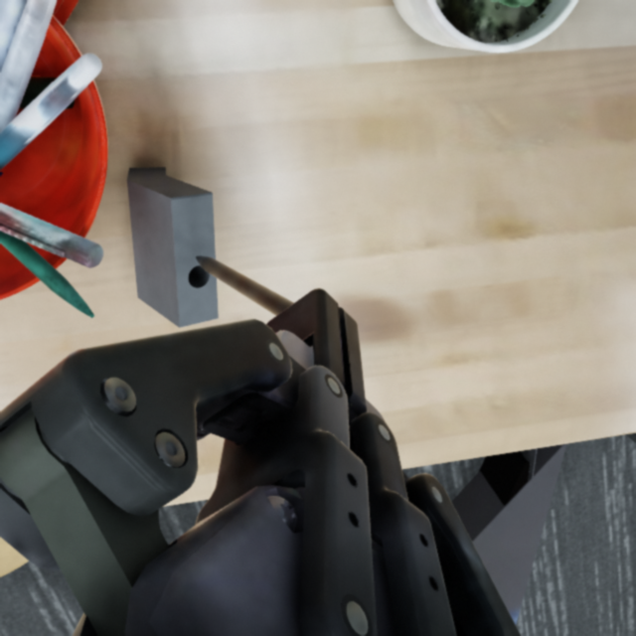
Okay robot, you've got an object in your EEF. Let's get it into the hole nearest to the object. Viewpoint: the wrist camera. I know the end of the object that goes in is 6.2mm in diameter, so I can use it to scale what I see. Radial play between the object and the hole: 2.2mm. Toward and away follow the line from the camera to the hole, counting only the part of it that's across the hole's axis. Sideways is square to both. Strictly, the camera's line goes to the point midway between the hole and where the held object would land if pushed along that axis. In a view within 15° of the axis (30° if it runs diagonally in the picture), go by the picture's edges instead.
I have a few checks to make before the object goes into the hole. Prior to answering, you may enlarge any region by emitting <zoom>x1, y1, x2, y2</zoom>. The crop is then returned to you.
<zoom>150, 200, 250, 300</zoom>
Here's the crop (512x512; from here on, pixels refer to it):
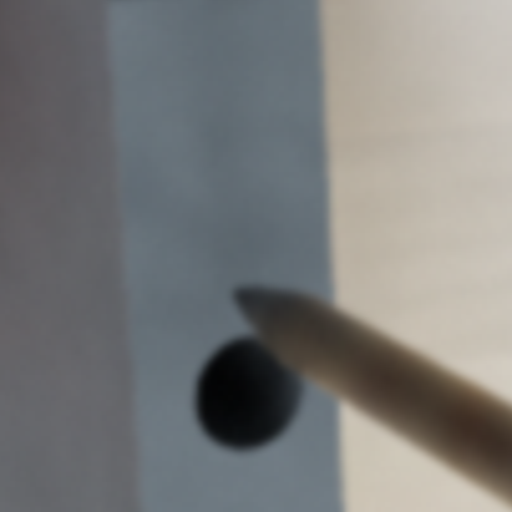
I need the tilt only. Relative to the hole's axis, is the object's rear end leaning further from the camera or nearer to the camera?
nearer
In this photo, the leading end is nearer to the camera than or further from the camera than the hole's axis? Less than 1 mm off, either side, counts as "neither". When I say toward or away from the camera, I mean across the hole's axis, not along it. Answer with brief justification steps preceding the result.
Leading end at (242, 295), hole at (249, 392)
Gap along the axis ≈ 2.4 mm
Pushed straight in, it lands at (229, 289)
Its miss has a component of 68.0 px nearer to the camera
Scale that way ≈ 9.9 px/mm
Offset = 68.0 / 9.9 = 6.9 mm
=> nearer
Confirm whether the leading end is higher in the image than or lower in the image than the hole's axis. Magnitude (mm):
higher, 7.1 mm
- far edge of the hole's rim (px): (294, 417)
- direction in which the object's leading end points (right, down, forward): [-0.38, -0.21, 0.90]
